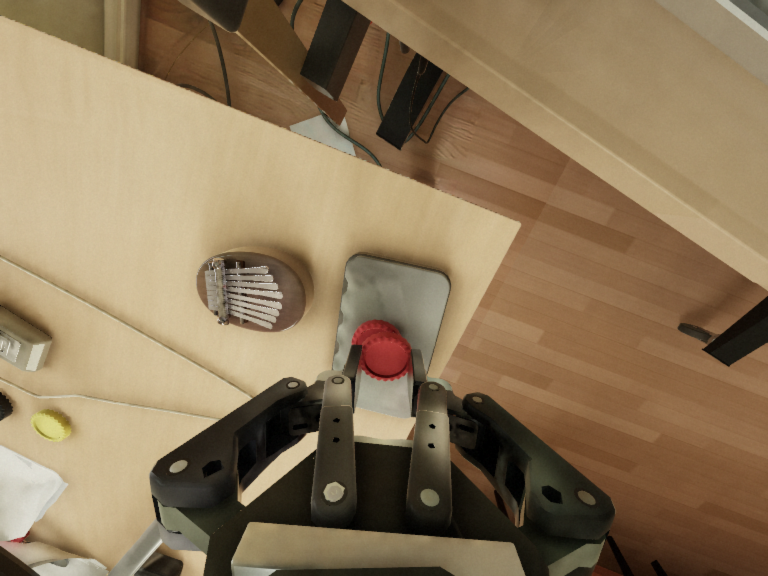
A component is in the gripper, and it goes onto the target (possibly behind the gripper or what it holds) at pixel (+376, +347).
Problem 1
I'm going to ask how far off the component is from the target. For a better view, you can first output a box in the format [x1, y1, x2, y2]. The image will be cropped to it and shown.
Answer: [320, 300, 450, 430]
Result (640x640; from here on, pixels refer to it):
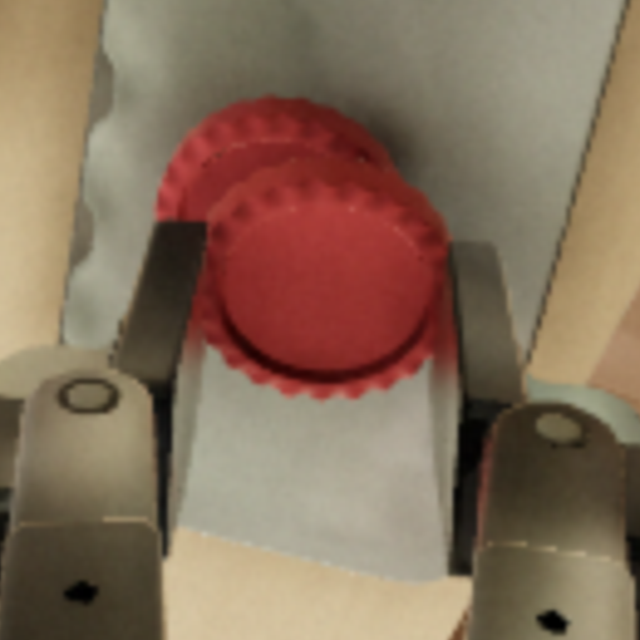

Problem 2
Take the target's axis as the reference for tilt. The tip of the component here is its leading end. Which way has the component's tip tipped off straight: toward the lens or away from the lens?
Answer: Toward the lens, by 4°.

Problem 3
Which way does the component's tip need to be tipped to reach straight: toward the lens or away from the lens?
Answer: Away from the lens, by 4°.

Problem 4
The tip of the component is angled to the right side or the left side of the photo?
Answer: It is angled to the left side.

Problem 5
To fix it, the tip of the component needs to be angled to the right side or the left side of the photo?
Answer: It needs to be angled to the right side.
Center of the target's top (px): (278, 231)
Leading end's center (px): (325, 264)
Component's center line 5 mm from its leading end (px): (324, 290)
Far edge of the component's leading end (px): (301, 365)
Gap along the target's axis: 5 mm
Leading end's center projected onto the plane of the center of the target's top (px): (330, 241)
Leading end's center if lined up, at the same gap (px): (272, 255)
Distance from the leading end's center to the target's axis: 7 mm
